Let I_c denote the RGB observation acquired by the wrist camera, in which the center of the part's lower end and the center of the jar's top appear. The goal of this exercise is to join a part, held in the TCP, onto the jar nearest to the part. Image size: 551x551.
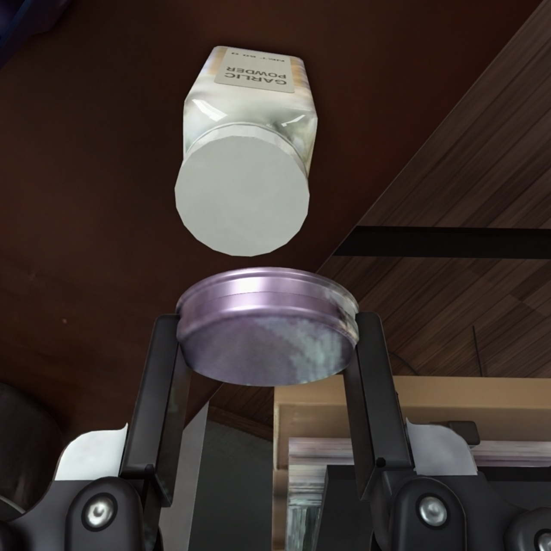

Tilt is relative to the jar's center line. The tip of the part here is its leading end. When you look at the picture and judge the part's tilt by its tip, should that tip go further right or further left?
The tip should go further right.

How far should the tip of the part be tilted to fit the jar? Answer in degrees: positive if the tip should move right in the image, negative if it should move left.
+2.1°

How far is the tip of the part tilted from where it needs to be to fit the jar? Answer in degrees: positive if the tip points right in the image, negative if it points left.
-2.1°

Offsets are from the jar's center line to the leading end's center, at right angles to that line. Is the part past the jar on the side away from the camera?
Yes

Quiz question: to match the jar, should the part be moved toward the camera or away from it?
Toward it

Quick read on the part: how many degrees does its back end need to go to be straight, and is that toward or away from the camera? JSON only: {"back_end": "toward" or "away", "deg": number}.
{"back_end": "toward", "deg": 18.4}

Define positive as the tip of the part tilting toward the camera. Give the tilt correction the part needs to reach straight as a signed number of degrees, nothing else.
-18.4

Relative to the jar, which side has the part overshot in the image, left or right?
Right
